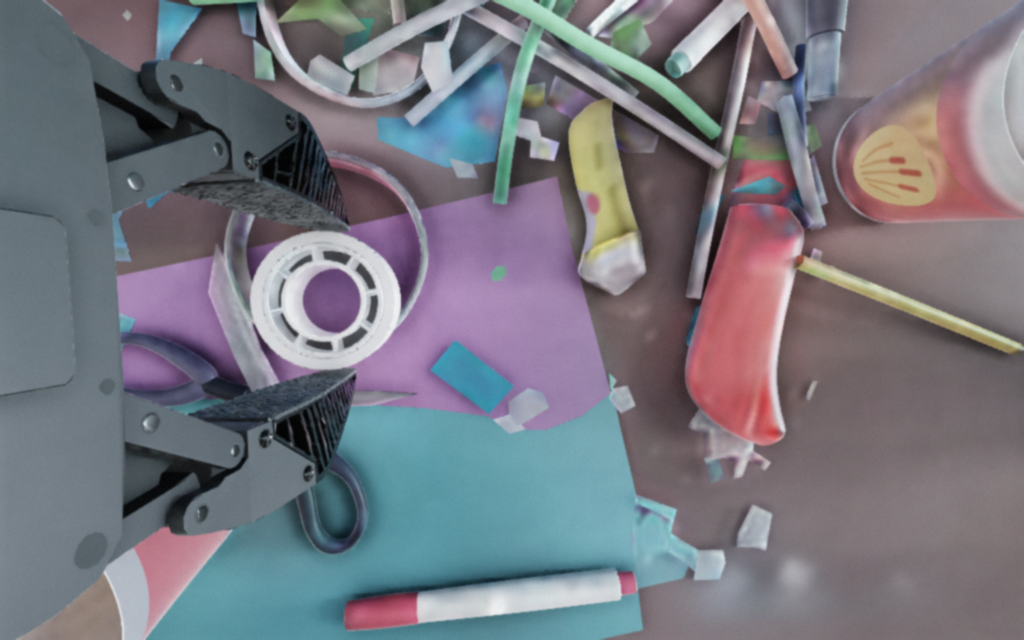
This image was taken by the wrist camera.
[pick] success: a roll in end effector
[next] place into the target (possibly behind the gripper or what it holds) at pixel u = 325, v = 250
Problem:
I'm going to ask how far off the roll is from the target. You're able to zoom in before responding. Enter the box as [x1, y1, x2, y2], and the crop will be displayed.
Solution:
[110, 70, 650, 610]
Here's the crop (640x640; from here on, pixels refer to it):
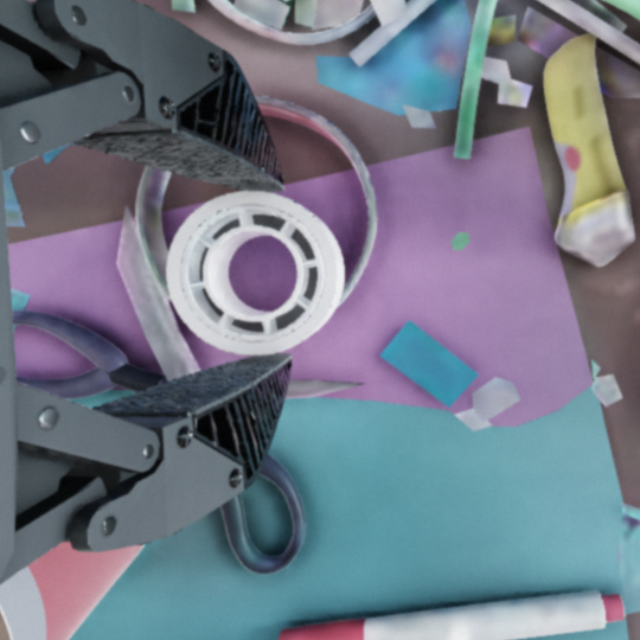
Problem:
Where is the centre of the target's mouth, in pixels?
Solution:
(255, 214)
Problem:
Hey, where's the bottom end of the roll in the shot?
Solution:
(268, 273)
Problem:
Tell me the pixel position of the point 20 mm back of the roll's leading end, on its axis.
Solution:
(253, 273)
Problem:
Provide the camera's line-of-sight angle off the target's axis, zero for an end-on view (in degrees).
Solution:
20 deg
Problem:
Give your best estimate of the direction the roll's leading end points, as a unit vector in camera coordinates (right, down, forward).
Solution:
[-0.13, -0.04, 0.99]
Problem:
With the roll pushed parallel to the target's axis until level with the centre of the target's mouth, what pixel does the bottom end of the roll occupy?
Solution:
(276, 273)
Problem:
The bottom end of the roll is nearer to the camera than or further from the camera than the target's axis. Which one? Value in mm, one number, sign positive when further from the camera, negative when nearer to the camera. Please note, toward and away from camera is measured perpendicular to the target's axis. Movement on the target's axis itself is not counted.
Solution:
-10
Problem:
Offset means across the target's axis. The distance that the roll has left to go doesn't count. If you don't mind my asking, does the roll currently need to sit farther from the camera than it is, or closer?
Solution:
farther
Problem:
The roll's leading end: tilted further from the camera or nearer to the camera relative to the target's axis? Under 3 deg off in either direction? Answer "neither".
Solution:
further
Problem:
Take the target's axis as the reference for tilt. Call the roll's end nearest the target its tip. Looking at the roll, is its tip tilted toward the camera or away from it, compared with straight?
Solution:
away
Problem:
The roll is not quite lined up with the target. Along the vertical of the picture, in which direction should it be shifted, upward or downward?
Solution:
Upward
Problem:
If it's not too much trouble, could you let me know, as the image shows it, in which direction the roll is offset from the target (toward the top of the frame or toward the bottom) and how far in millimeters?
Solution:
Toward the bottom of the frame, 20 mm
